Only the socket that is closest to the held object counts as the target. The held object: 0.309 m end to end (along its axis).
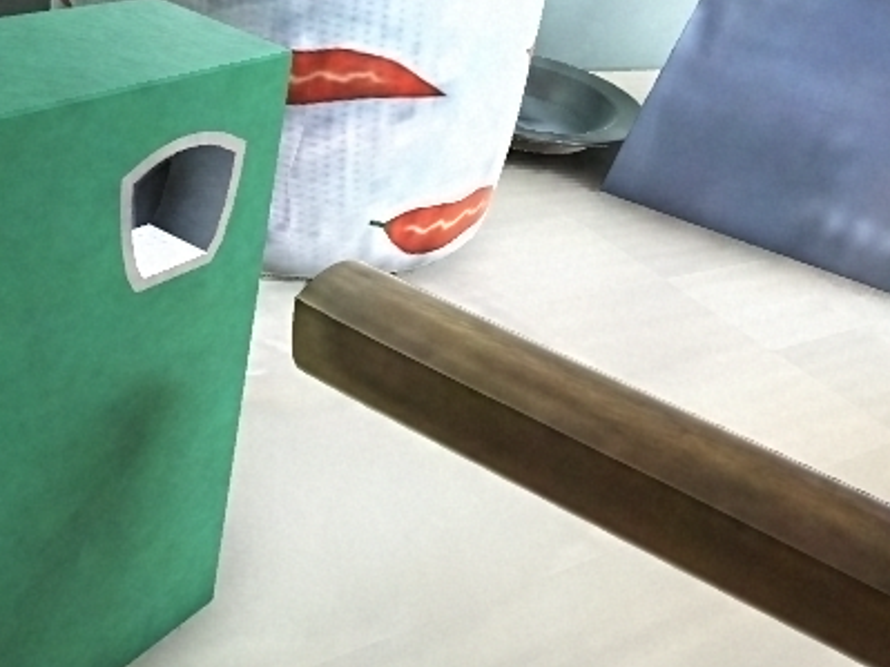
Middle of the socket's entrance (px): (182, 207)
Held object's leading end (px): (322, 308)
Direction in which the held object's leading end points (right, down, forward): [-0.83, -0.36, 0.42]
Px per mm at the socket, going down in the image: 8.0
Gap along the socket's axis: 20.0 mm
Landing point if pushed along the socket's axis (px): (203, 247)

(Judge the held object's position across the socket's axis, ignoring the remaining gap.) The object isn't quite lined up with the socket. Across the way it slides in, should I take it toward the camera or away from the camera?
toward
